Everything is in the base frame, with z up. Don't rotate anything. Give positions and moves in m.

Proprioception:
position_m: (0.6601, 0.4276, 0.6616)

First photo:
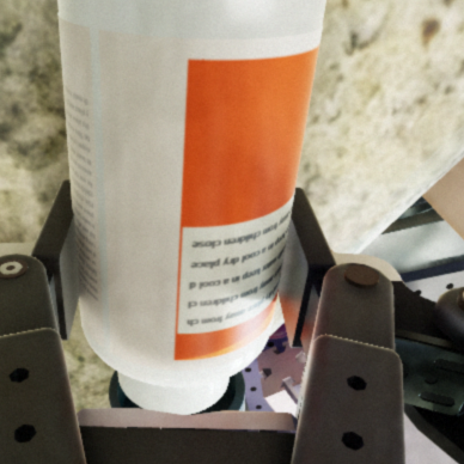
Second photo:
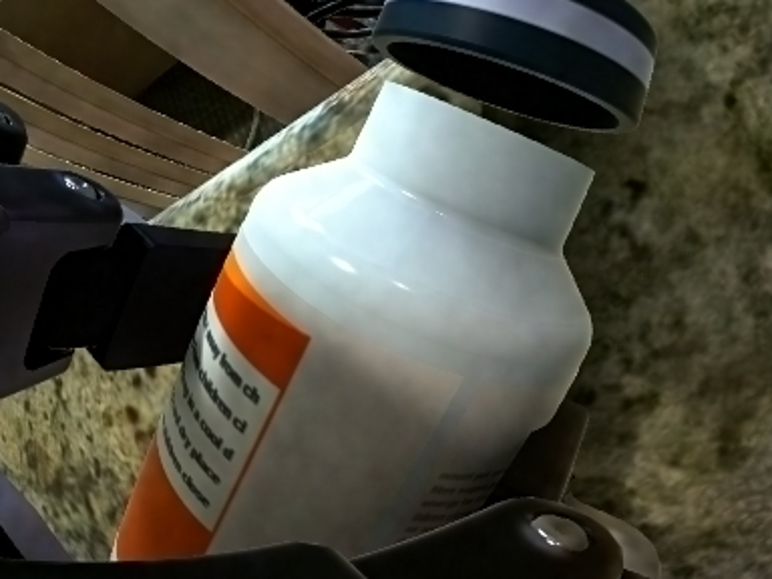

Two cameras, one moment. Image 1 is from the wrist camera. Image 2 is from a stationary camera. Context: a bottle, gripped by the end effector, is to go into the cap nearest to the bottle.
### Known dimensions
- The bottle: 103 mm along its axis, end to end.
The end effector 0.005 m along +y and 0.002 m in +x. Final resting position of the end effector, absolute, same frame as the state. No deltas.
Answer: (0.6621, 0.4326, 0.6616)
